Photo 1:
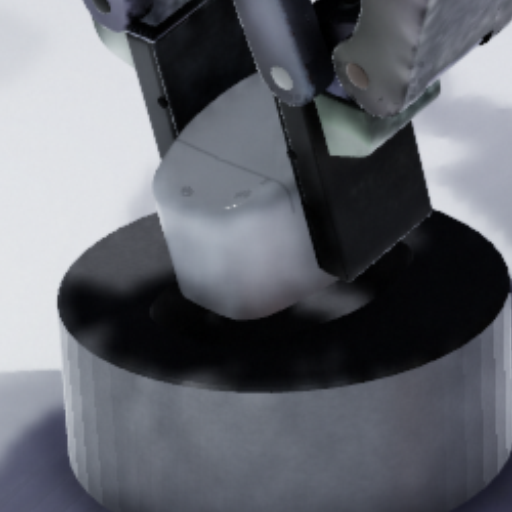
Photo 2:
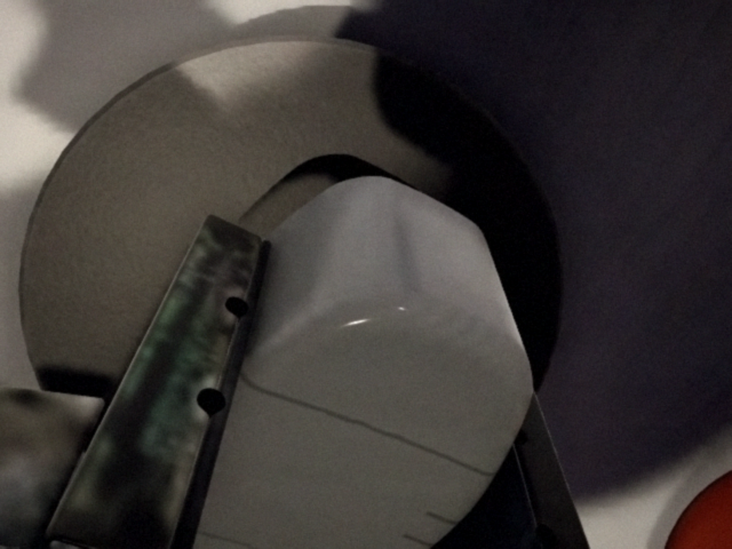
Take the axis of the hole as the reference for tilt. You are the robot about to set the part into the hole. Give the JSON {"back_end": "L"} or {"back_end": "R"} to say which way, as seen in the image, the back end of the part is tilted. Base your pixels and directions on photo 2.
{"back_end": "L"}
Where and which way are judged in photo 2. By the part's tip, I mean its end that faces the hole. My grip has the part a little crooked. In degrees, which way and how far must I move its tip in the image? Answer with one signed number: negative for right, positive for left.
6°
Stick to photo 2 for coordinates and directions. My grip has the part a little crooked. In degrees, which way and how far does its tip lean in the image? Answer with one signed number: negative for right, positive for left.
-6°
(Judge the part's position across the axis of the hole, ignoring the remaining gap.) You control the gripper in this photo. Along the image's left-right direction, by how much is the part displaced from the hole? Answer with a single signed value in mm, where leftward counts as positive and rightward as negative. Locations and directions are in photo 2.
-3.2 mm
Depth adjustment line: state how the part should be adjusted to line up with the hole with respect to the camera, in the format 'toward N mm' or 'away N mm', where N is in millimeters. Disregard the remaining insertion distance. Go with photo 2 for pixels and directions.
away 1.5 mm
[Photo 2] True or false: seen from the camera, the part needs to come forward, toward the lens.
False
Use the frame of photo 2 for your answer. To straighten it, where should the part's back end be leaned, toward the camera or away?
It should be leaned toward the camera.
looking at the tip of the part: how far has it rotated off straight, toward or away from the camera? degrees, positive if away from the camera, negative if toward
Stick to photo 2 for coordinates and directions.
-15°
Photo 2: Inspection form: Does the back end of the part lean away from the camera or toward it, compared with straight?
The back end leans 15° away from the camera.
